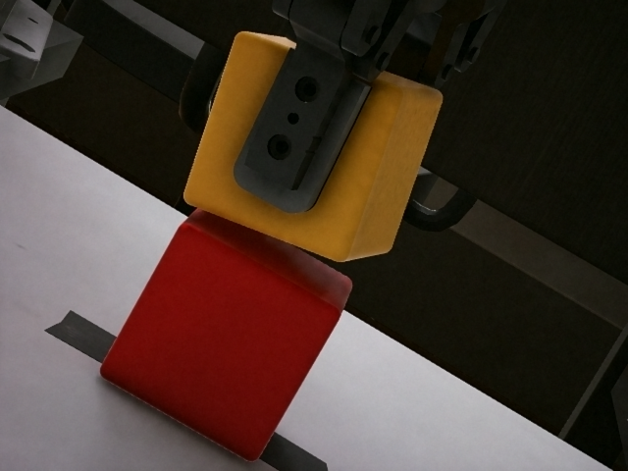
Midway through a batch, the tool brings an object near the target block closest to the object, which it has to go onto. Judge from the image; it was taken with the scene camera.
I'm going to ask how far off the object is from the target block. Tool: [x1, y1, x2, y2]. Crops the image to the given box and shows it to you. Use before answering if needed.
[140, 110, 430, 400]
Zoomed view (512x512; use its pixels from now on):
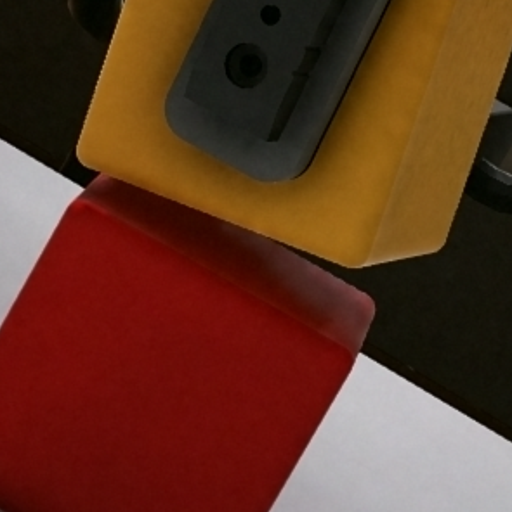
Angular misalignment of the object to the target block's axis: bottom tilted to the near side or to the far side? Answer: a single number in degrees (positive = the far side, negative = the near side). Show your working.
Bottom at [260, 210]
10 mm back along its center line: [281, 148]
If it were straight, that would be at [292, 154]
The difference has a component of 0.5 px to the far side
At about 1.12 px/mm, that's 0.5 / 1.12 = 0.4 mm
Its top leans asin(0.4 / 10) = 2° that way, so its bottom points to the near side
=> -2
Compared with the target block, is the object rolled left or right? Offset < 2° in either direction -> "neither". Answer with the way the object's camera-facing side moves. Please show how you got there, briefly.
Across its bottom, its midline runs from [123, 158] to [401, 264]
Matched to the target block, that would run from [114, 160] to [407, 261]
So it's rolled about 14° left
=> Left
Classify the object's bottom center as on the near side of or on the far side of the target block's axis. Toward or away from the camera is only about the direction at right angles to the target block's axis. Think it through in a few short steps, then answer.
Bottom at [260, 210], target block at [234, 249]
Gap along the axis ≈ 6.5 mm
Pushed straight on, it lands at [239, 247]
Its miss has a component of 5.2 px to the far side
Scale that way ≈ 1.32 px/mm
Offset = 5.2 / 1.32 = 3.9 mm
=> Far side
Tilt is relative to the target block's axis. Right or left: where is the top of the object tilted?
left
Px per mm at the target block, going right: 6.6
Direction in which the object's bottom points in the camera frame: [-0.32, 0.94, 0.14]
